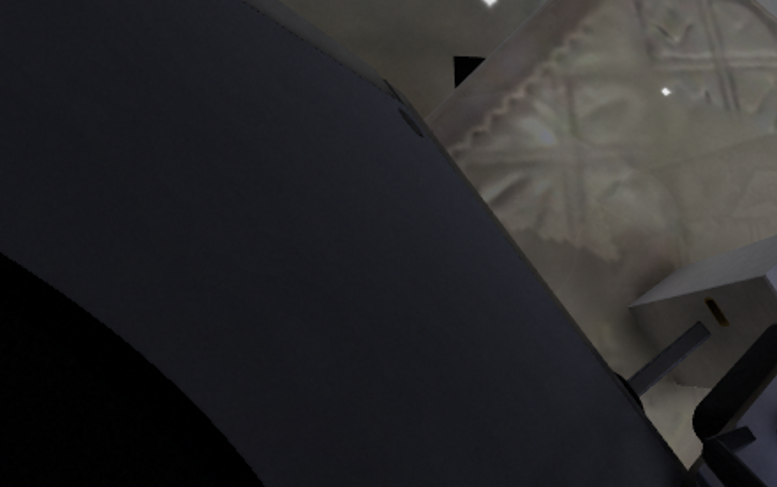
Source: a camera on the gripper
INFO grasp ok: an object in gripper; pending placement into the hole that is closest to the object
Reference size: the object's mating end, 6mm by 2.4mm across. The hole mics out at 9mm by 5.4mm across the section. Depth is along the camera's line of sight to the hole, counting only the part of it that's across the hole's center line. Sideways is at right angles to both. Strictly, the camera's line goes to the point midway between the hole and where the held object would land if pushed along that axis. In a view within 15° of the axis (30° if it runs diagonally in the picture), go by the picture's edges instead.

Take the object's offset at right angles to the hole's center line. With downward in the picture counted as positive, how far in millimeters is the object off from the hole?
+1.5 mm
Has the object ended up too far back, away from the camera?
Yes
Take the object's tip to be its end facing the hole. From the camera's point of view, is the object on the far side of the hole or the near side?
The far side
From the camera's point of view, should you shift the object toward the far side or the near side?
The near side
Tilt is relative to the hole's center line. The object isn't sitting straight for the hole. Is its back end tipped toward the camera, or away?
Away
